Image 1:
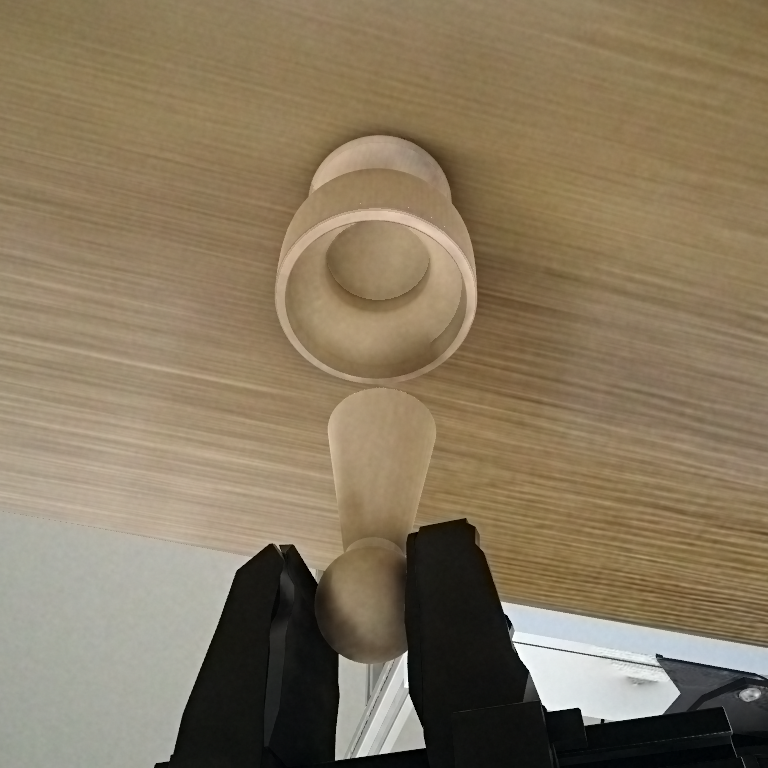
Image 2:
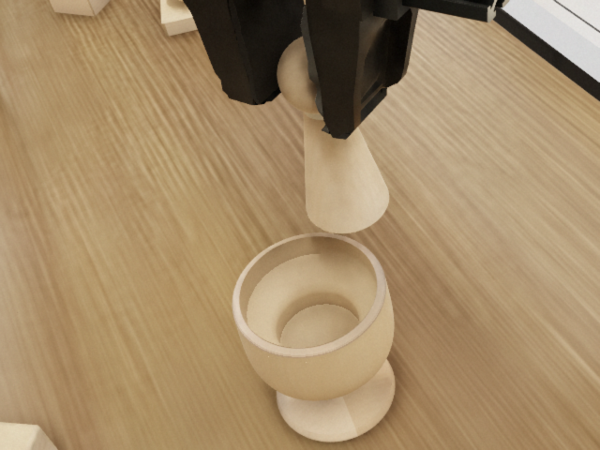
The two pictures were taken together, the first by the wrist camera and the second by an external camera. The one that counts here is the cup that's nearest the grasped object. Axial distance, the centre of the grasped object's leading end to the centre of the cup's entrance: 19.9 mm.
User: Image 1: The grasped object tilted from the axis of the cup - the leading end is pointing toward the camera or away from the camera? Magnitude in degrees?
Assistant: away, 2°

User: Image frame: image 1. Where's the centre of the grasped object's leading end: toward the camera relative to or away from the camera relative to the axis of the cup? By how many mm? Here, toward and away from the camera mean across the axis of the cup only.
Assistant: away, 22.1 mm

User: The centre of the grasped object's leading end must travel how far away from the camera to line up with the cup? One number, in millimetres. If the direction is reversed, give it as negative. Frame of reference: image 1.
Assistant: -22.1

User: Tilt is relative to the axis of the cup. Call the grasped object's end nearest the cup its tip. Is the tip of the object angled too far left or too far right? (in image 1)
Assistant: Too far right

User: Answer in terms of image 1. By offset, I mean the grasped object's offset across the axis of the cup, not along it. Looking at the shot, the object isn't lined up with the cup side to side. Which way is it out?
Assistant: Right

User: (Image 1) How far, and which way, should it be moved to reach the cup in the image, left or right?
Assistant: 2.1 mm left

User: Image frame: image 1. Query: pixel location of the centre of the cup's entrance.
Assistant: x=375, y=304

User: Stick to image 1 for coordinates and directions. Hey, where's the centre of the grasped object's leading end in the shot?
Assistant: x=381, y=431

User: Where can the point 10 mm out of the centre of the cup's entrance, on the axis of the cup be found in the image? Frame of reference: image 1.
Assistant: x=375, y=326

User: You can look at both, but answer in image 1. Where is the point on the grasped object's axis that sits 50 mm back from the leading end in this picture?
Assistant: x=371, y=605

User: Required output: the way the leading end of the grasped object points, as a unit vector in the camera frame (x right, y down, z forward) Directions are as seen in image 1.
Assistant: [0.03, -0.56, 0.82]

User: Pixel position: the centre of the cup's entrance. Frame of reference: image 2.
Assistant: x=307, y=290

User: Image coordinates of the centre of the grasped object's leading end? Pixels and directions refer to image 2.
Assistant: x=347, y=201

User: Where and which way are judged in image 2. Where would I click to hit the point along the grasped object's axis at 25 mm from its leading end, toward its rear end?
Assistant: x=333, y=142

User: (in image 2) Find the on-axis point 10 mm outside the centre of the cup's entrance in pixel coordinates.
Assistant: x=301, y=269

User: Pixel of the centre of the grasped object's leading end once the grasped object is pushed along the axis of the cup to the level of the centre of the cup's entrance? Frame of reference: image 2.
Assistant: x=356, y=245

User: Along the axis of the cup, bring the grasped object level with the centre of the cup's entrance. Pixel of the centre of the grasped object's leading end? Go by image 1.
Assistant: x=382, y=380
